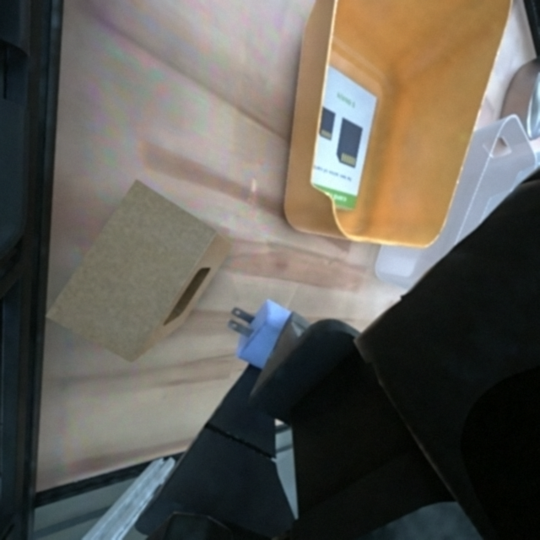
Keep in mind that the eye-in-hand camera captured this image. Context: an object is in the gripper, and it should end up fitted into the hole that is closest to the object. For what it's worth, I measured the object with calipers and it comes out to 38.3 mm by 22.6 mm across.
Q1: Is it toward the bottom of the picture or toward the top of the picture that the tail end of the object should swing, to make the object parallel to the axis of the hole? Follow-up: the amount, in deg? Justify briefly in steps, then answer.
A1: Leading end at (230, 315)
30 mm back along its center line: (269, 335)
If it were straight, that would be at (270, 339)
The difference has a component of 2.6 px toward the top of the picture
At about 1.61 px/mm, that's 2.6 / 1.61 = 1.6 mm
Its tail end leans asin(1.6 / 30) = 3° that way, so its leading end points toward the bottom of the picture
Final answer: down, 3°
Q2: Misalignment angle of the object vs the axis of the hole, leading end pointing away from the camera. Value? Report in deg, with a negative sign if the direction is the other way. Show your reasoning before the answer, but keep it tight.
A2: If it were straight, the object would be seen about 91° from end-on
It's seen about 99° from end-on
Its tail end leans 99 - 91 = 8° further from the camera, so its leading end points nearer to the camera
Final answer: -8
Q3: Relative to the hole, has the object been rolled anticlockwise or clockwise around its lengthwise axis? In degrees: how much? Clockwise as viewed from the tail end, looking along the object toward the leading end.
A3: anticlockwise, 17°
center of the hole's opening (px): (189, 294)
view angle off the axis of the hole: 76°
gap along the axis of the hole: 29.3 mm
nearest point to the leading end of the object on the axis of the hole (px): (229, 317)
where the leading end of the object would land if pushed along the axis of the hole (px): (190, 291)
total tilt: 9°
